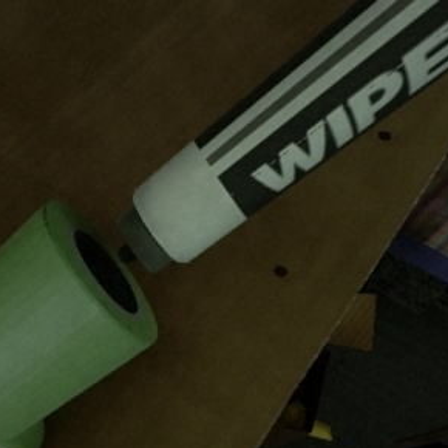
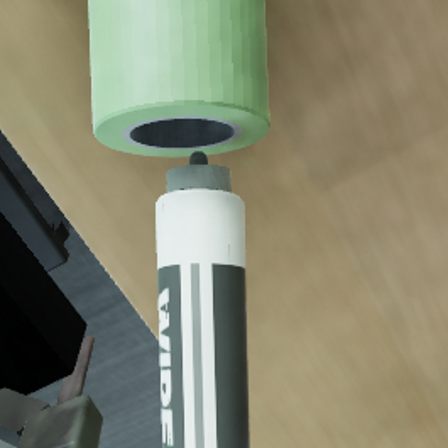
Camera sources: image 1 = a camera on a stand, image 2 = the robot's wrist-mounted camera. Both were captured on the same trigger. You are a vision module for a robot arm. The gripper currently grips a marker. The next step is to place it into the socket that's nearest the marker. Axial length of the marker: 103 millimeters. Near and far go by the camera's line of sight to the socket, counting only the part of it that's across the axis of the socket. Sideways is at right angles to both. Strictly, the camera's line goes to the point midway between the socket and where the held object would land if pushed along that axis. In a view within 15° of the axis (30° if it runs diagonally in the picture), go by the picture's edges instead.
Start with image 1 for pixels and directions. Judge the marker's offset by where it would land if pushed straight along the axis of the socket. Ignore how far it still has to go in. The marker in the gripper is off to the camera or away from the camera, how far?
Away from the camera, 5 mm.
